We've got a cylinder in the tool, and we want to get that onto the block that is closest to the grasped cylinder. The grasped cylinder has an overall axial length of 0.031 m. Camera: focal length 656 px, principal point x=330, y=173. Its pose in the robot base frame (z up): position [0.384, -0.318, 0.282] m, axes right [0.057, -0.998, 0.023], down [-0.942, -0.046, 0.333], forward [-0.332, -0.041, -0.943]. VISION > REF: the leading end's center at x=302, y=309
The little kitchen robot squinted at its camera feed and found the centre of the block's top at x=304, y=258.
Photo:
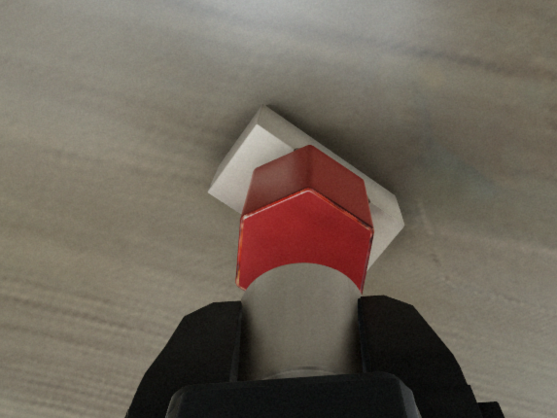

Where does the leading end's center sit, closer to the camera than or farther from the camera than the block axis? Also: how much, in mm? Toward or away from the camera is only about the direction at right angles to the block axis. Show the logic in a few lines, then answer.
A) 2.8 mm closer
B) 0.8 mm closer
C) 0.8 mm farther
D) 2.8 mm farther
Leading end at x=302, y=309, block at x=304, y=258
Gap along the axis ≈ 31.9 mm
Pushed straight on, it lands at x=304, y=249
Its miss has a component of 9.2 px closer to the camera
Scale that way ≈ 3.23 px/mm
Offset = 9.2 / 3.23 = 2.8 mm
=> A

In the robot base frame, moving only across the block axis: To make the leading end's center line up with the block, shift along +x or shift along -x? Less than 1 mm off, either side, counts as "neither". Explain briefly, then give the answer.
Move right ≈ 0.1 mm, along [0.01, -1.00, 0.00]
Move farther from the camera ≈ 2.9 mm, along [-1.00, -0.01, 0.00]
x: 0.1 × 0.01 + 2.9 × -1.0 = -2.9 mm
=> -x

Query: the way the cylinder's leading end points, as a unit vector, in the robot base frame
[0.20, 0.04, -0.98]

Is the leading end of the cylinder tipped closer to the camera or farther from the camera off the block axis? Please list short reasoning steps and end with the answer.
Leading end at x=302, y=309
10 mm back along its center line: x=302, y=341
If it were straight, that would be at x=301, y=334
The difference has a component of 8.0 px farther from the camera
At about 3.92 px/mm, that's 8.0 / 3.92 = 2.0 mm
Its back end leans asin(2.0 / 10) = 12° that way, so its leading end points closer to the camera
=> closer

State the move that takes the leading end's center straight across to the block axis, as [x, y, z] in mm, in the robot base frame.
[-2.9, -0.1, 0.0]

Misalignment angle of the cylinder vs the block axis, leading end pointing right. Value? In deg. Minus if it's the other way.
-2

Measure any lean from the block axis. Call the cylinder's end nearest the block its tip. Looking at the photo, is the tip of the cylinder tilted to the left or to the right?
To the left.
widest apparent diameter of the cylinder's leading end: 125 px
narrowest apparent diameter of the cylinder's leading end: 93 px
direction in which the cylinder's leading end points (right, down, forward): [-0.05, -0.52, 0.85]
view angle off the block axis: 27°
